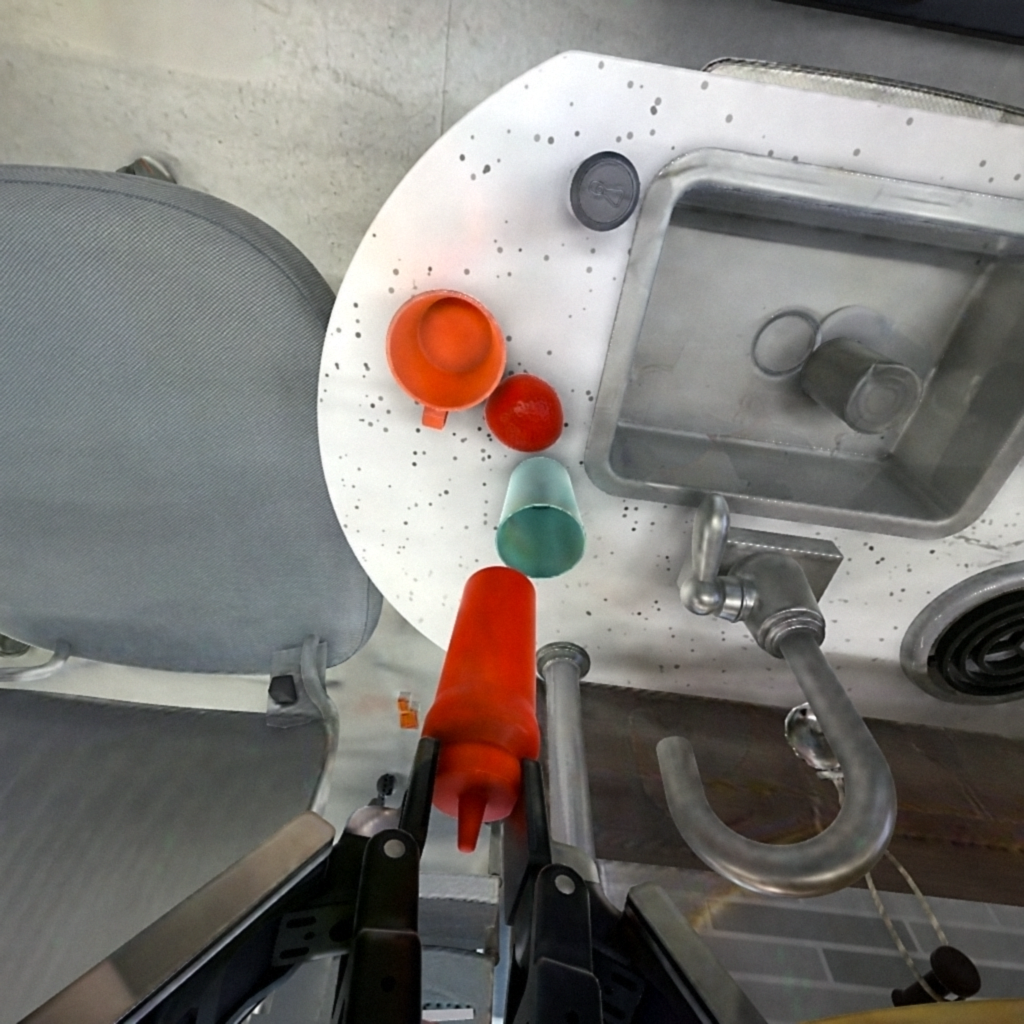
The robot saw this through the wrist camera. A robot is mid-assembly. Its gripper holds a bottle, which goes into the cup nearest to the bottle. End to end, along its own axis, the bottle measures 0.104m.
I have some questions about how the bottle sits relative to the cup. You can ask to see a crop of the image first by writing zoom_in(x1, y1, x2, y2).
zoom_in(250, 420, 750, 920)
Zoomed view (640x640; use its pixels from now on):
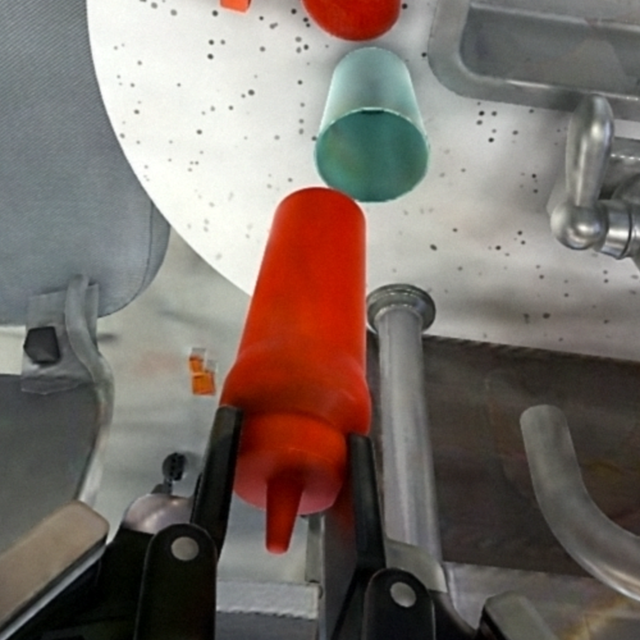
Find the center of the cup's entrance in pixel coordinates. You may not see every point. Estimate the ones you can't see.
[372, 157]
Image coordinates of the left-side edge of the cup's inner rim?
[316, 155]
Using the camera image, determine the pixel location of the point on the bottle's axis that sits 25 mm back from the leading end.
[312, 275]
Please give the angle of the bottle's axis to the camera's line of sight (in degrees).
40.8
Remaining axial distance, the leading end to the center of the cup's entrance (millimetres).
56.2 mm
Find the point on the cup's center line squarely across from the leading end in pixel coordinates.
[373, 250]
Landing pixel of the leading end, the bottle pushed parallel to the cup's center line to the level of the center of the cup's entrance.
[327, 131]
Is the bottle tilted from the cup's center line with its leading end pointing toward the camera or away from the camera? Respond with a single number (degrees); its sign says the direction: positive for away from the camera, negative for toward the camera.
-0.9
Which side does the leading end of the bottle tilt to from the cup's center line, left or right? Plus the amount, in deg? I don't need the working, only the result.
1.7° right
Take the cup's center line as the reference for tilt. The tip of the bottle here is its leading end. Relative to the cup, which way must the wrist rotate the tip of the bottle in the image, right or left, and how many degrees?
Left, 1.7 degrees
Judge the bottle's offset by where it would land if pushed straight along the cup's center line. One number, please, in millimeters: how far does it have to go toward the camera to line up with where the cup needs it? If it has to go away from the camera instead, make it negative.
-11.9 mm
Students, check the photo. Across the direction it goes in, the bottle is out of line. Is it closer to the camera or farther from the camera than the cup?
Closer
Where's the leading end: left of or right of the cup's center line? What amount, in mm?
18.4 mm left
